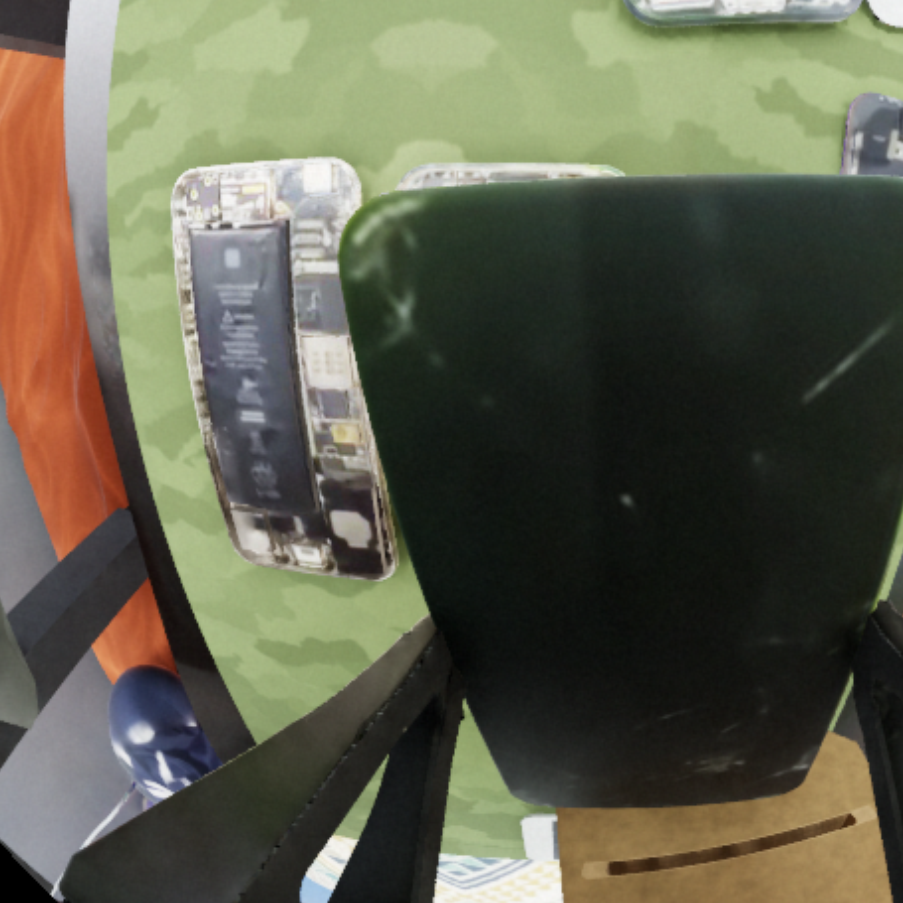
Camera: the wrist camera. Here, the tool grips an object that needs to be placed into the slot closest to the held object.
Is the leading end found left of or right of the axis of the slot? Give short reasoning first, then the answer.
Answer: Leading end at (657, 804), slot at (736, 849)
Gap along the axis ≈ 29.8 mm
Pushed straight in, it lands at (656, 844)
Its miss has a component of 80.5 px left
Scale that way ≈ 3.42 px/mm
Offset = 80.5 / 3.42 = 23.5 mm
Final answer: Left

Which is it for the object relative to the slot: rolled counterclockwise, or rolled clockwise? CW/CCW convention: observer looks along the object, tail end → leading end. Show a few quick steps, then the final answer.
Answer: Across its leading end, its midline runs from (530, 802) to (783, 792)
Matched to the slot, that would run from (530, 815) to (780, 779)
So it's rolled about 7° clockwise
Final answer: Clockwise

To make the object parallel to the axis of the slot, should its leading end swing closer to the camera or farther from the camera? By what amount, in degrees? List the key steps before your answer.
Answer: If it were straight, the object would be seen about 27° from end-on
It's seen about 21° from end-on
Its tail end leans 27 - 21 = 6° closer to the camera, so its leading end points farther from the camera
Final answer: 6 degrees closer
